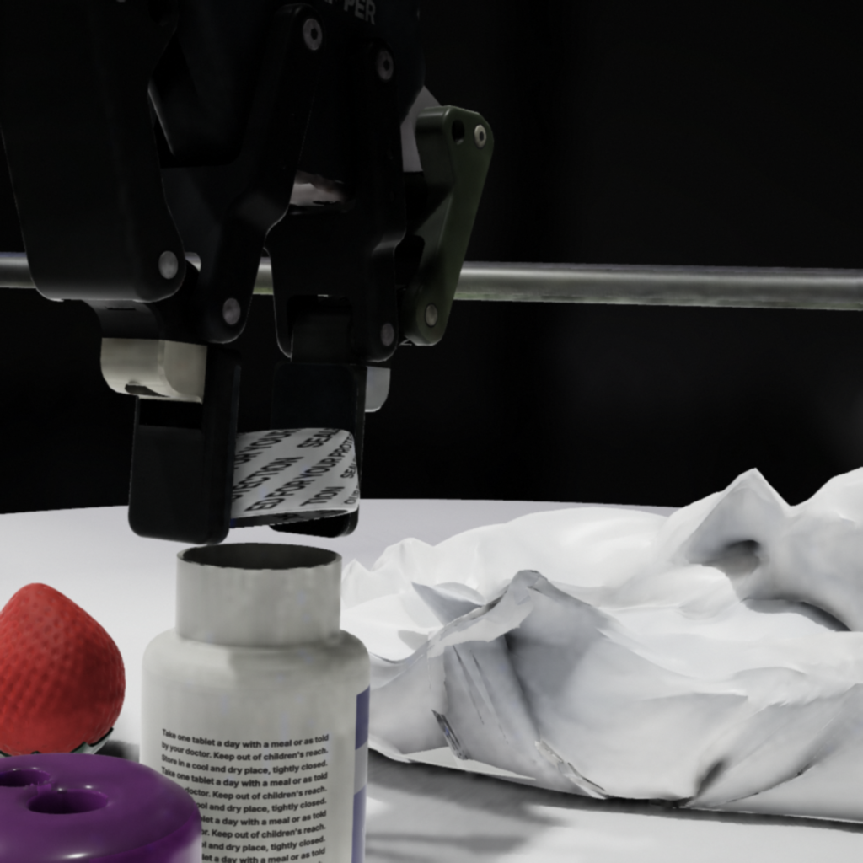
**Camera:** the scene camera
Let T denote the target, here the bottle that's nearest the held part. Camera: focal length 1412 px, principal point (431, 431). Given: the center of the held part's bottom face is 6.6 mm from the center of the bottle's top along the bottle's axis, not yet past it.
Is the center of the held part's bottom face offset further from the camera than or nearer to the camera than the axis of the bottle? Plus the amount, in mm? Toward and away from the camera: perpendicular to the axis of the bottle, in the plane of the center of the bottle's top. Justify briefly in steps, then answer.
Lower end at (265, 520), bottle at (259, 555)
Gap along the axis ≈ 6.6 mm
Pushed straight on, it lands at (264, 551)
Its miss has a component of 4.2 px further from the camera
Scale that way ≈ 0.8 px/mm
Offset = 4.2 / 0.8 = 5.2 mm
=> 5.2 mm further
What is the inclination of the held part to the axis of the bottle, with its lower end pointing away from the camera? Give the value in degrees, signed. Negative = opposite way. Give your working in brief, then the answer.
Lower end at (265, 520)
10 mm back along its center line: (260, 472)
If it were straight, that would be at (267, 472)
The difference has a component of 1.0 px further from the camera
At about 0.51 px/mm, that's 1.0 / 0.51 = 2.0 mm
Its top leans asin(2.0 / 10) = 12° that way, so its lower end points nearer to the camera
=> -12
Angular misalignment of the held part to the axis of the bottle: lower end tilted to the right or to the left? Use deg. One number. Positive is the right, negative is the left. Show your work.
Lower end at (265, 520)
10 mm back along its center line: (260, 472)
If it were straight, that would be at (267, 472)
The difference has a component of 6.1 px to the left
At about 4.86 px/mm, that's 6.1 / 4.86 = 1.3 mm
Its top leans asin(1.3 / 10) = 7° that way, so its lower end points to the right
=> 7
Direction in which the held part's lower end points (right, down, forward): [0.11, 0.99, -0.11]
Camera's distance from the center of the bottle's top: 29.1 cm
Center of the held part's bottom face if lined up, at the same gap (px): (260, 523)
